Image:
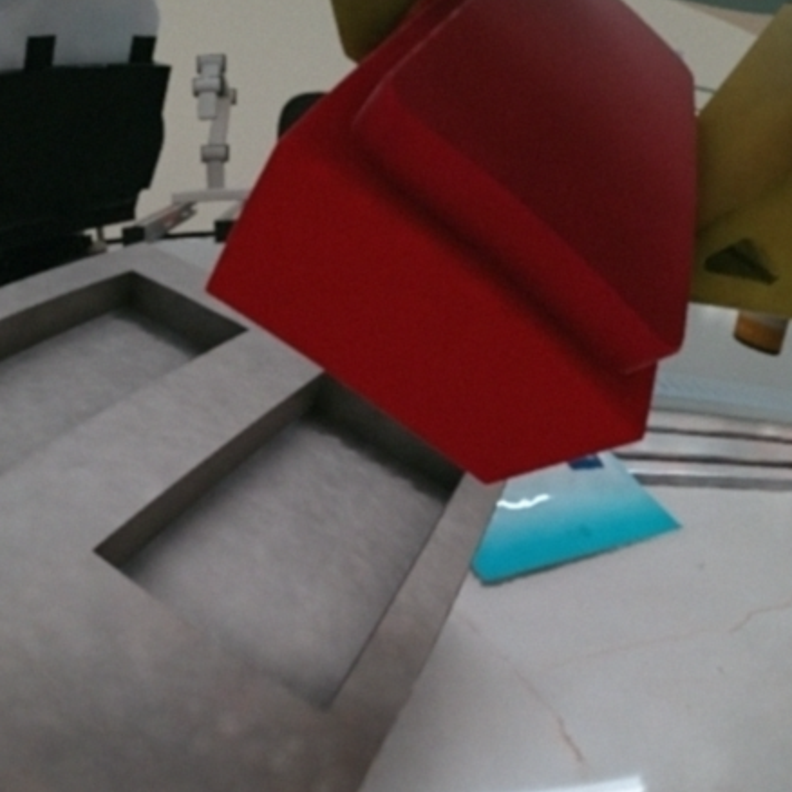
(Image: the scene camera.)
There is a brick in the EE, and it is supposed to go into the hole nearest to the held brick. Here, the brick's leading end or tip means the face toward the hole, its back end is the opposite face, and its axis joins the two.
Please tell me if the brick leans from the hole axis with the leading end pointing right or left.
Left
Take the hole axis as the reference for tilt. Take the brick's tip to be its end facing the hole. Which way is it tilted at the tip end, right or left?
left
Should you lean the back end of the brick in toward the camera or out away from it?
away
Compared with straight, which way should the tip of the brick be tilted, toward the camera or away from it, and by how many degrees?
Toward the camera, 30.9°
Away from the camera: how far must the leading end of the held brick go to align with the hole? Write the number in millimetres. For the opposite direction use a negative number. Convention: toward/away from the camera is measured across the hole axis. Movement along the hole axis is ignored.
0
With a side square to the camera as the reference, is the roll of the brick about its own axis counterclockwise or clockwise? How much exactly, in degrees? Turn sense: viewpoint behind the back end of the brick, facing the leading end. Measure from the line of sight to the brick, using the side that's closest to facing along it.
10.3 degrees counterclockwise
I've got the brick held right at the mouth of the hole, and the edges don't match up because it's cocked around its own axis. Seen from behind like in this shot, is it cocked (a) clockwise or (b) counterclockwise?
b
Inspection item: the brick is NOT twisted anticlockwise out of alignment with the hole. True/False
False
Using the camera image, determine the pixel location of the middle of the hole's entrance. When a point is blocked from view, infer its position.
(325, 492)
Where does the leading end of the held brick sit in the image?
(464, 192)
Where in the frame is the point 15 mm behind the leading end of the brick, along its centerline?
(545, 119)
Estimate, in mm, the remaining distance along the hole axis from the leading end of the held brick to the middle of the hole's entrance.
51 mm
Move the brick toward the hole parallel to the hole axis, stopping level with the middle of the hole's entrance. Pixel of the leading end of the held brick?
(326, 493)
